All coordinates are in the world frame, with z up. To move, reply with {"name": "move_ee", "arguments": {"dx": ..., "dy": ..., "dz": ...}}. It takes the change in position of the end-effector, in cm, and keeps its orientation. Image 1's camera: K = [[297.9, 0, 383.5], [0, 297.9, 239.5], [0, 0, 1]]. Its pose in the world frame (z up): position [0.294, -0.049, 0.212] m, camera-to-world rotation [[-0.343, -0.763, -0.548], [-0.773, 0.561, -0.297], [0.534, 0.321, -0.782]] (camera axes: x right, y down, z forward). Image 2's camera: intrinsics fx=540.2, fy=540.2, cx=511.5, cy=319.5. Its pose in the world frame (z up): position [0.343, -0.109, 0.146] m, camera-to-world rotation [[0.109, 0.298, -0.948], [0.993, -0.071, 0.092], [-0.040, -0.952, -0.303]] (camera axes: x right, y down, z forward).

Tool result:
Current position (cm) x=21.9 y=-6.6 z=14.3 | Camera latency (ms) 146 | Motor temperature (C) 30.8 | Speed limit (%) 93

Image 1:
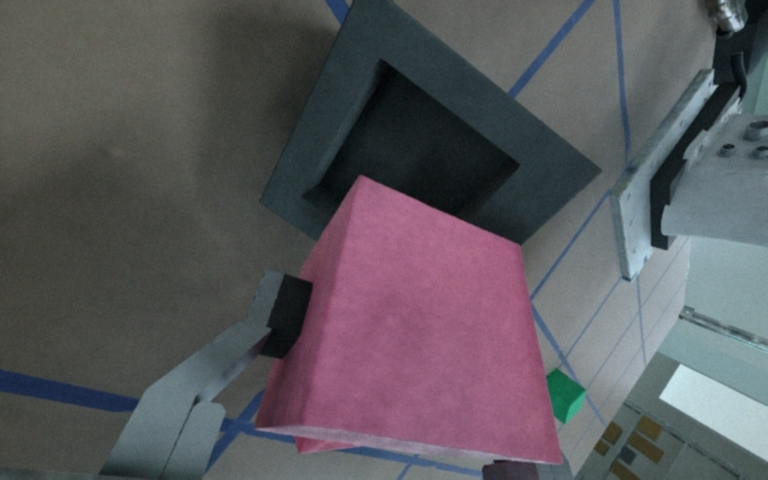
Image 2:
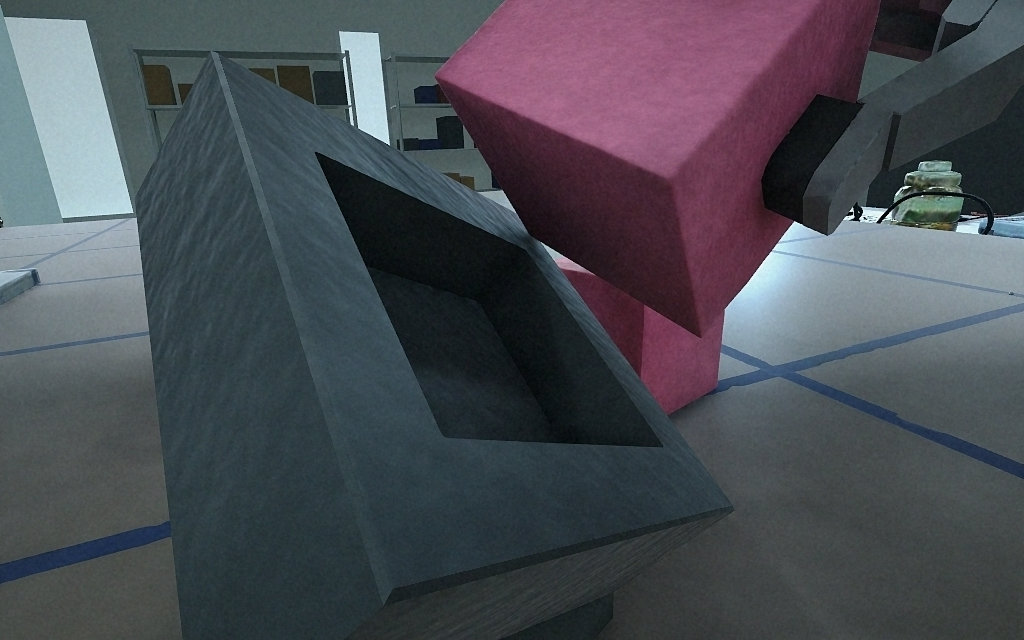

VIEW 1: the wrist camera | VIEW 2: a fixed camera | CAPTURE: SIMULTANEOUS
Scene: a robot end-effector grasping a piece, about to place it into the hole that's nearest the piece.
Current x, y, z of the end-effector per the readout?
x=21.9 y=-6.6 z=14.3
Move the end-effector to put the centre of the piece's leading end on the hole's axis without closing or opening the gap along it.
{"name": "move_ee", "arguments": {"dx": 2.2, "dy": -0.7, "dz": -0.1}}
